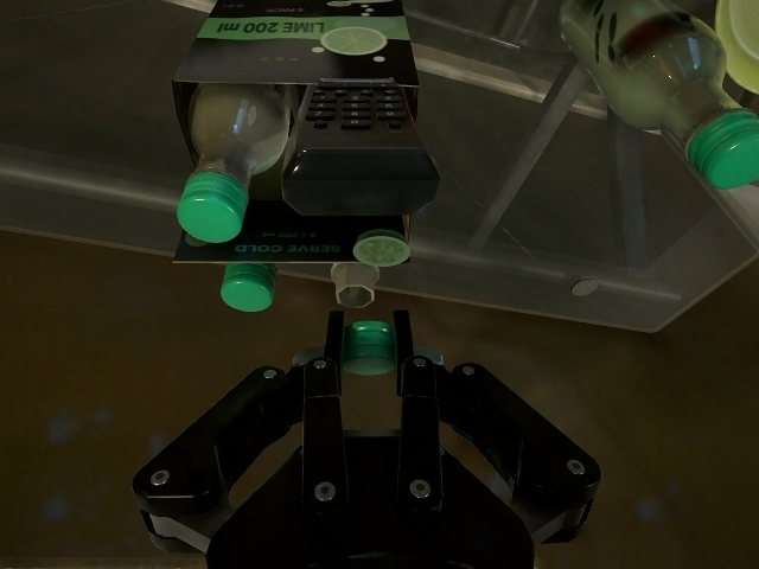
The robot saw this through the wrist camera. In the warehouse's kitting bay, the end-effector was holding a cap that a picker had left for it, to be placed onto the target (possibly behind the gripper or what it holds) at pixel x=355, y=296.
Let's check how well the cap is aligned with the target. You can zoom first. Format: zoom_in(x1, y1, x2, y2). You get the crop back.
zoom_in(280, 240, 450, 410)
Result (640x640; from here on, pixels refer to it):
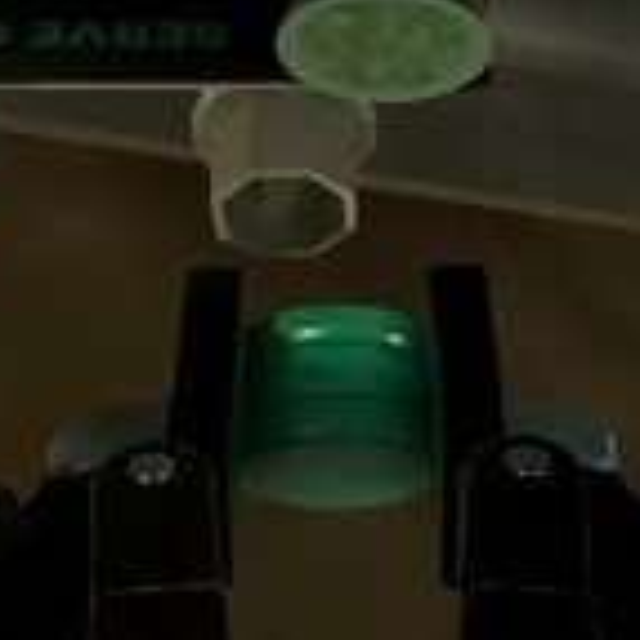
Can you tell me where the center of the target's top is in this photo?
[284, 214]
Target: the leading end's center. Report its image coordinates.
[335, 349]
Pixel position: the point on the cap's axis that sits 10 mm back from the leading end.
[336, 424]
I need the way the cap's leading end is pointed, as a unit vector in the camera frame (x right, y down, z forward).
[-0.02, -0.85, 0.52]
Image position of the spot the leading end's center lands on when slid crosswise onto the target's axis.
[283, 366]
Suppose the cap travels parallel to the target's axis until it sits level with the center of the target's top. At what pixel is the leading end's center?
[332, 196]
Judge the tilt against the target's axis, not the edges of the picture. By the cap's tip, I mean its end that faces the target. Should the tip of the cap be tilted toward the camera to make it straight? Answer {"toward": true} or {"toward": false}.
{"toward": false}
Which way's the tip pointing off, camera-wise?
Toward the camera.
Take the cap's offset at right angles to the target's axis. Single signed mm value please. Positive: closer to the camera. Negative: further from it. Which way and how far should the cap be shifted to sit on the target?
-3.8
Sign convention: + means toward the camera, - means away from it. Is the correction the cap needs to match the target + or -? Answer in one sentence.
The correction is -.
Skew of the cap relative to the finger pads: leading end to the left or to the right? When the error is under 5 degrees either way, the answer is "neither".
neither
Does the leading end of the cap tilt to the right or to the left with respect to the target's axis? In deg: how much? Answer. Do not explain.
0 degrees
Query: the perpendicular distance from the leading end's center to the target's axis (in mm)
7.5
